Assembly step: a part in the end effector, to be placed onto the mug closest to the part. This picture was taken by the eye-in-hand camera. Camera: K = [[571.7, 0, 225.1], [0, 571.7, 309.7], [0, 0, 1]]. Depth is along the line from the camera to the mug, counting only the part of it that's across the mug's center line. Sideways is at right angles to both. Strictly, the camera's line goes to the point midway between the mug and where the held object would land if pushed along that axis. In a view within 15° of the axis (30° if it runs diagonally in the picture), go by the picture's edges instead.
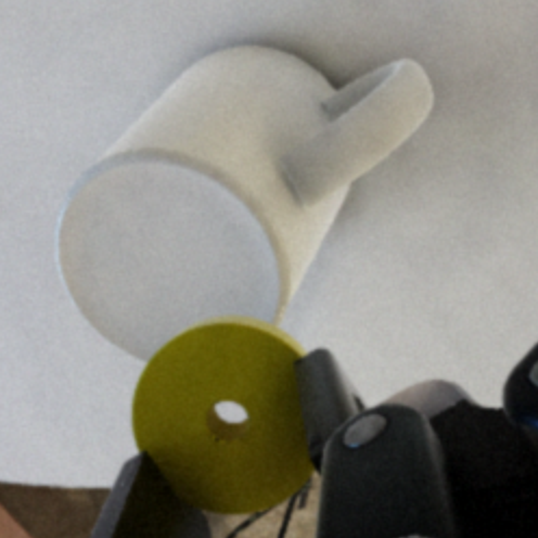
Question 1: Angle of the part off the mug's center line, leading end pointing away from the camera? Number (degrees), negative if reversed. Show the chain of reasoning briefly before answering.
Leading end at (233, 404)
10 mm back along its center line: (228, 420)
If it were straight, that would be at (221, 438)
The difference has a component of 16.3 px nearer to the camera
At about 3.91 px/mm, that's 16.3 / 3.91 = 4.2 mm
Its back end leans asin(4.2 / 10) = 25° that way, so its leading end points further from the camera
Final answer: 25

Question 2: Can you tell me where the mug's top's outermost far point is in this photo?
(135, 342)

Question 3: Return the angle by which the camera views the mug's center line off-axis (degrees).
34°

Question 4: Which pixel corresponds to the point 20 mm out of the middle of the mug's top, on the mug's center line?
(138, 312)

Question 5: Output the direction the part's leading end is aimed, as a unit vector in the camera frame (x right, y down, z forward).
[0.12, -0.13, 0.98]

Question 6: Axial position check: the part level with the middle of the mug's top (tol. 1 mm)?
No

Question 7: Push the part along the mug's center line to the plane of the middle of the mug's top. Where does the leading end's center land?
(268, 308)
